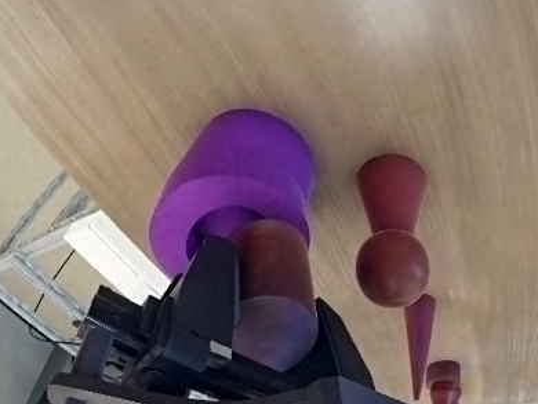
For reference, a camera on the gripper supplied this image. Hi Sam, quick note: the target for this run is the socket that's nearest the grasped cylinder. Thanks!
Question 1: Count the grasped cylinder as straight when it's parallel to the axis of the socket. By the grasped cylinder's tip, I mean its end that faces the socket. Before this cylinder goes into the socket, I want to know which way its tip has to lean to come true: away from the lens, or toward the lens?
Toward the lens
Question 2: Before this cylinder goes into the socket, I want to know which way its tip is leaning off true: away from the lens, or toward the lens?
Away from the lens
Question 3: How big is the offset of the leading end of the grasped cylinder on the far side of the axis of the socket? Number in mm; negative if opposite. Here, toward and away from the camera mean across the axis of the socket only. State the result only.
-4
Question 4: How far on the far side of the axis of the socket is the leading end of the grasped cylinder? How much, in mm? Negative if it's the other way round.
-4
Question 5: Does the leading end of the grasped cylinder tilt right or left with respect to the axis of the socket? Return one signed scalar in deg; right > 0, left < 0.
1
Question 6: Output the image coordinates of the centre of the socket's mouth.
(228, 246)
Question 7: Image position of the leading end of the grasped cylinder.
(259, 262)
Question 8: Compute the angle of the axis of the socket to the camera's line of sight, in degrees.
41°
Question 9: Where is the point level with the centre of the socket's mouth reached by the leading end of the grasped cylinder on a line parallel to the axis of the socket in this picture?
(260, 241)
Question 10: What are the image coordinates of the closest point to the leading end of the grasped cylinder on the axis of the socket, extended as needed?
(226, 268)
